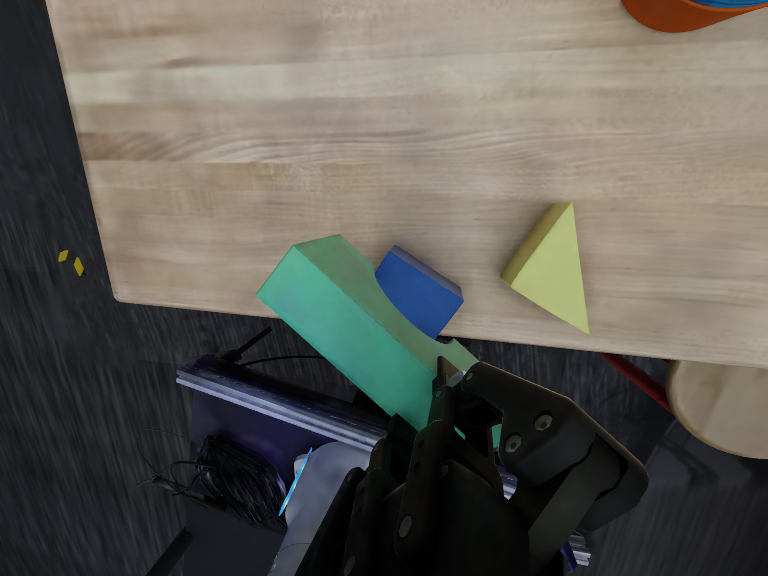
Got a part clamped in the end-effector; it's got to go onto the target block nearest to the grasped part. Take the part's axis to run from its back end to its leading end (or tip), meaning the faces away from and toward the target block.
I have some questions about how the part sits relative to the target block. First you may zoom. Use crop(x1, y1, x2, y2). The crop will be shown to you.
crop(240, 190, 500, 450)
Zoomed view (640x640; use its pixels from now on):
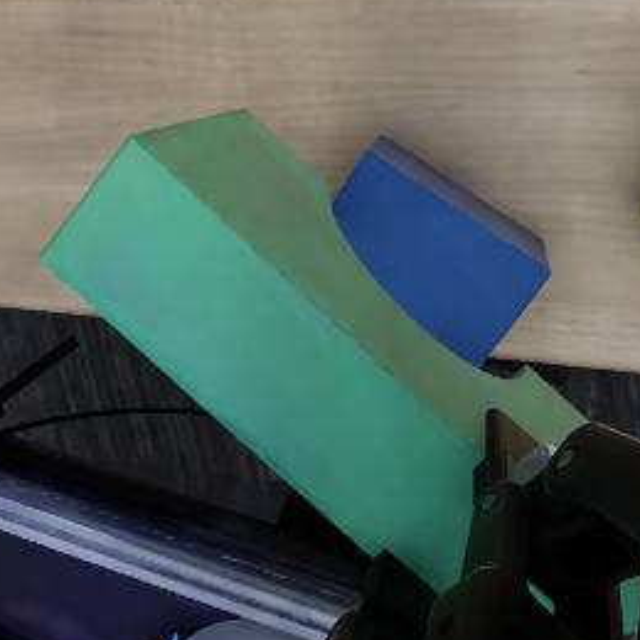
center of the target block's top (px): (399,297)
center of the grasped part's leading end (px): (390,314)
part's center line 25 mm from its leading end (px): (378,345)
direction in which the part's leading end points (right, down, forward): [0.18, -0.25, 0.95]
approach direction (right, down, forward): [0.19, -0.27, 0.95]
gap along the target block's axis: 27.2 mm
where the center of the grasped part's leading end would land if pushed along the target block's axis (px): (401,286)
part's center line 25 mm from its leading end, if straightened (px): (378,346)
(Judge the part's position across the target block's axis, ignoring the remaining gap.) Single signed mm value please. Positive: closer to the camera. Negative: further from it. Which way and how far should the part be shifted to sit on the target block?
-4.1
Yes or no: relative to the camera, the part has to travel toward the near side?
No
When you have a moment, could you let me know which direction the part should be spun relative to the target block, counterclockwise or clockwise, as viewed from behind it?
Counterclockwise
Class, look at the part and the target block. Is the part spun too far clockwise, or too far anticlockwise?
clockwise
